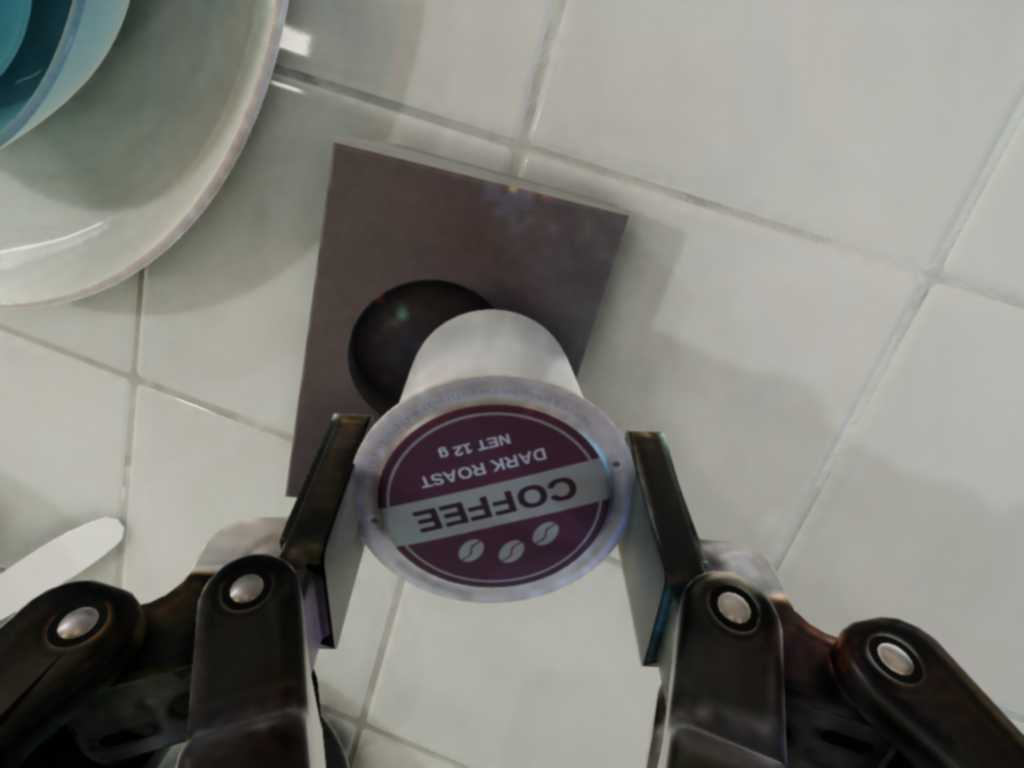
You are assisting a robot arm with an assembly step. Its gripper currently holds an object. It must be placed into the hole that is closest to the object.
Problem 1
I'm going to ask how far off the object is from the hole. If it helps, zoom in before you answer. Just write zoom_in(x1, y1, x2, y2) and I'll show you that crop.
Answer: zoom_in(310, 110, 740, 540)
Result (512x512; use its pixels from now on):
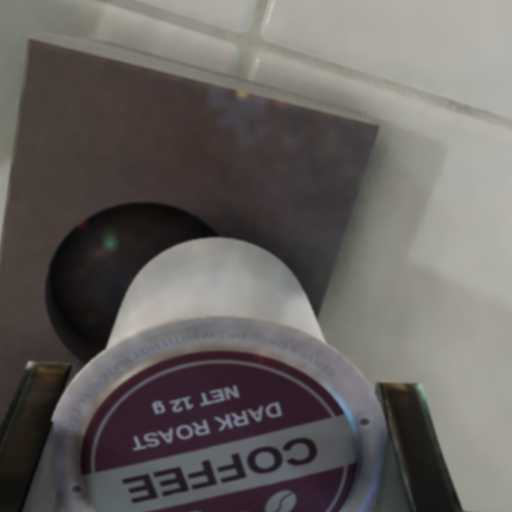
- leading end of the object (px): (215, 321)
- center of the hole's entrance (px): (144, 296)
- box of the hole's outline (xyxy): [45, 202, 239, 380]
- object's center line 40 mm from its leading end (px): (218, 444)
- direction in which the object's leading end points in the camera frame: [-0.04, -0.48, 0.87]
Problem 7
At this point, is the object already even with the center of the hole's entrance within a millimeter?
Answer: no
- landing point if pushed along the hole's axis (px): (210, 303)
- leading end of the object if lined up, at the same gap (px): (145, 313)
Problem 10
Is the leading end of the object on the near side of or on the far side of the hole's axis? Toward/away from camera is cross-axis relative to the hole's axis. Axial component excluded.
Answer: far side
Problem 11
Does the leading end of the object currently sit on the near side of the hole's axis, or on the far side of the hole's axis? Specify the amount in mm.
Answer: far side, 4.6 mm
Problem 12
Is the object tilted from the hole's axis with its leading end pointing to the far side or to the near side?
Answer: near side
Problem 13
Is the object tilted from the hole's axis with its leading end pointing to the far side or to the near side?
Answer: near side
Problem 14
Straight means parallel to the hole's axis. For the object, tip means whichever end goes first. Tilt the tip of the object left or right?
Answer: Left
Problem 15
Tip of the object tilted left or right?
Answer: Right
